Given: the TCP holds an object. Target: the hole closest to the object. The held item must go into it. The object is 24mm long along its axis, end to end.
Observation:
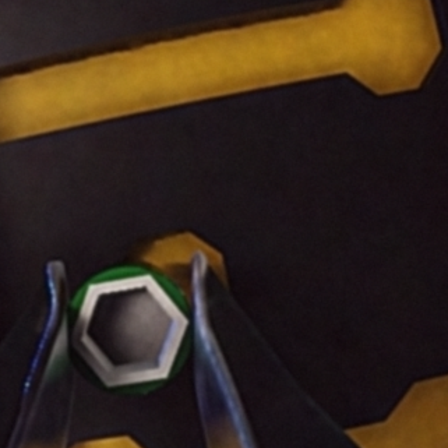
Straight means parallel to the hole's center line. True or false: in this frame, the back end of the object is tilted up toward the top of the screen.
True
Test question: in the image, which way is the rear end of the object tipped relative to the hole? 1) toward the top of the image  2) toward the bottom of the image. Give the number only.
1
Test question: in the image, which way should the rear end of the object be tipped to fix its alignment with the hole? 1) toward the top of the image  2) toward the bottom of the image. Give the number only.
2
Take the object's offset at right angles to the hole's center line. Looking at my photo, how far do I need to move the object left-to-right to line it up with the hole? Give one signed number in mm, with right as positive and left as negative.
+7.6 mm
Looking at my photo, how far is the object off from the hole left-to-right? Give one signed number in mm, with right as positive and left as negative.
-7.6 mm
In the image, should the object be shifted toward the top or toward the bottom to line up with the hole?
Toward the top
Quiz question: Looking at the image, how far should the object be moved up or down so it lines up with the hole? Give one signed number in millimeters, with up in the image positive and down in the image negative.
+3.5 mm
